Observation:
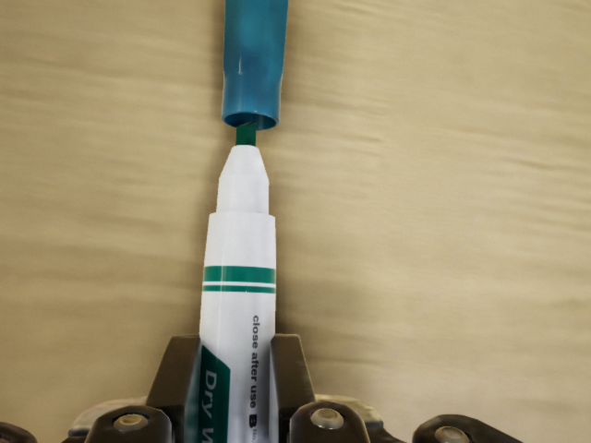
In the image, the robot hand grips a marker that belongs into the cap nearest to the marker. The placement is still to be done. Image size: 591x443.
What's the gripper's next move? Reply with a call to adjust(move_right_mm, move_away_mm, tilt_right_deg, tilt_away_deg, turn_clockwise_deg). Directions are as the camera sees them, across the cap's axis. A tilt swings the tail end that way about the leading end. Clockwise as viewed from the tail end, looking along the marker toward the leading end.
adjust(0.4, 1.8, -1, 0, 0)
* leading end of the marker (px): [248, 120]
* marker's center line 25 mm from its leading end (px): [244, 219]
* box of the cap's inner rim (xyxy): [224, 112, 276, 129]
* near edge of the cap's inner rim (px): [250, 112]
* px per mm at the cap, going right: 4.0
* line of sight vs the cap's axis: 71 degrees
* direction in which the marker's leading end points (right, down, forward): [0.03, -0.99, 0.15]

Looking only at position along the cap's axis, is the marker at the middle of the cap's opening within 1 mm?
yes
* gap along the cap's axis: 0.2 mm
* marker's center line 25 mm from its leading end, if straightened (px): [243, 219]
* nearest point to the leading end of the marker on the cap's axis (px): [250, 122]
